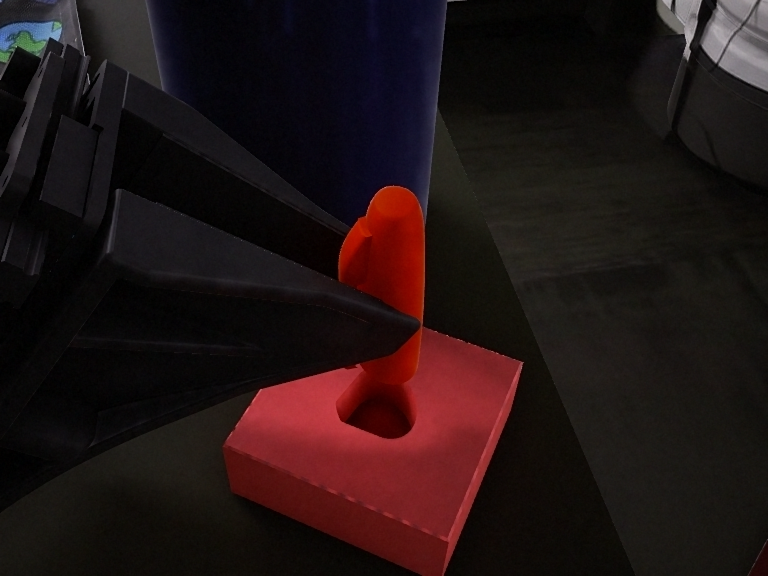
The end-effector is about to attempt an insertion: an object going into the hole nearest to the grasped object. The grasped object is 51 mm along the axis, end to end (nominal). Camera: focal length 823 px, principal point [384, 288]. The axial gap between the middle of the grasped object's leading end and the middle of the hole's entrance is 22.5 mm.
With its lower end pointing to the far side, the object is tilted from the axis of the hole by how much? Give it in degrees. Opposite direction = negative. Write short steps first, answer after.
If it were straight, the object would be seen about 38° from end-on
It's seen about 43° from end-on
Its top leans 43 - 38 = 5° to the far side, so its lower end points to the near side
So: -5

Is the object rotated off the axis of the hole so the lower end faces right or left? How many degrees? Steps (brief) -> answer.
Lower end at [382, 353]
50 mm back along its center line: [392, 202]
If it were straight, that would be at [389, 214]
The difference has a component of 2.1 px right
At about 4.48 px/mm, that's 2.1 / 4.48 = 0.5 mm
Its top leans asin(0.5 / 50) = 1° that way, so its lower end points left
So: 1° left
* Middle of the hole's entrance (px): [380, 402]
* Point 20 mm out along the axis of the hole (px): [382, 359]
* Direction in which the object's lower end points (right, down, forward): [-0.05, 0.74, 0.68]
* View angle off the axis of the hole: 35°
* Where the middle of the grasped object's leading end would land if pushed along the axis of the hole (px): [379, 402]
